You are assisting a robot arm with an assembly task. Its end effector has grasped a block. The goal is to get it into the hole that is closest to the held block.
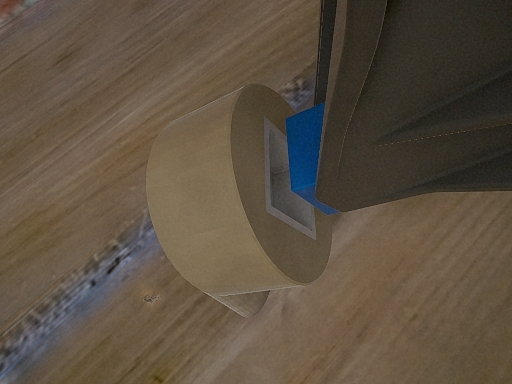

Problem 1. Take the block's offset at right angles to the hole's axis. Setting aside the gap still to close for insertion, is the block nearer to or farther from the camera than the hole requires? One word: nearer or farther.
nearer

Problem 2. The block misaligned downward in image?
No

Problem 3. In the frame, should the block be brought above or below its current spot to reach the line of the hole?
Below
